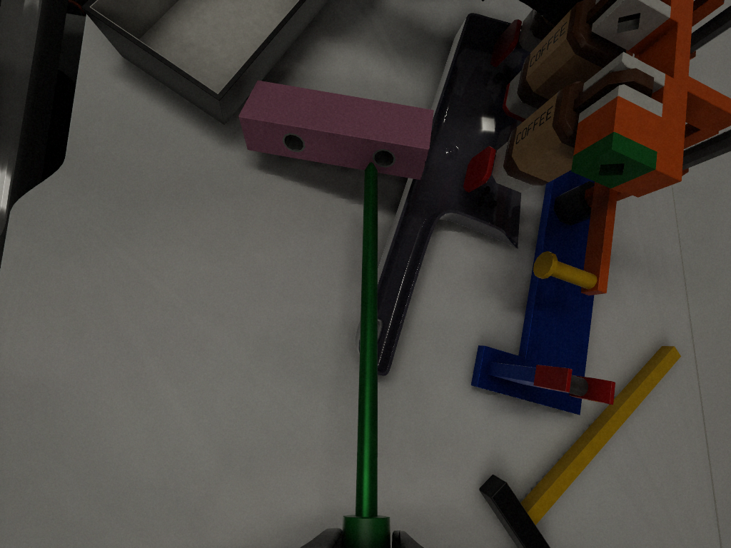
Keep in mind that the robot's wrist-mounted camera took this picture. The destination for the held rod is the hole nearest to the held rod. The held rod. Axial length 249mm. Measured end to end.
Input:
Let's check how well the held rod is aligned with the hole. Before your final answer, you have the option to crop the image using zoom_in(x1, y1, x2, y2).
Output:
zoom_in(340, 110, 440, 210)
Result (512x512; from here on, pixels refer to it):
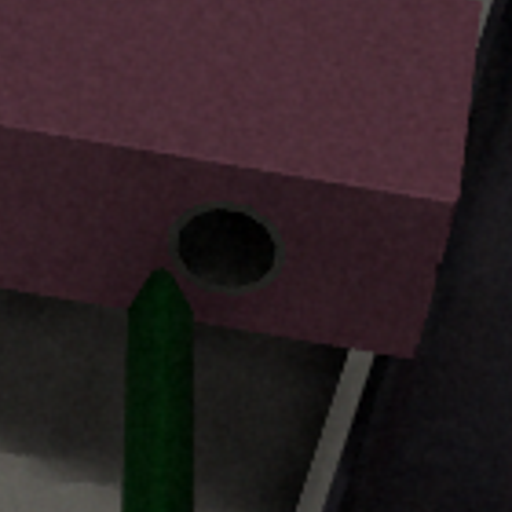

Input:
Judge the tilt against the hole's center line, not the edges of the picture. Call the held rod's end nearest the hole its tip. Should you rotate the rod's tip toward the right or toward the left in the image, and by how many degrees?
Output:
Toward the right, 9°

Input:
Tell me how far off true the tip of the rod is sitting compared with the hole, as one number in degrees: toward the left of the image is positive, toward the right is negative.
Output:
9°
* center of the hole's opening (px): (226, 249)
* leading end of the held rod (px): (160, 275)
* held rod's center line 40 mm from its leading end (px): (157, 502)
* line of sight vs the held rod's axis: 43°
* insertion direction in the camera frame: [0.17, -0.85, 0.50]
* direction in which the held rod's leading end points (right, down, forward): [0.02, -0.86, 0.50]
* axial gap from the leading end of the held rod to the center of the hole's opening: 6.7 mm
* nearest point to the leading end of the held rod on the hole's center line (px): (219, 283)
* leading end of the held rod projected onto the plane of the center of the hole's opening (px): (168, 241)
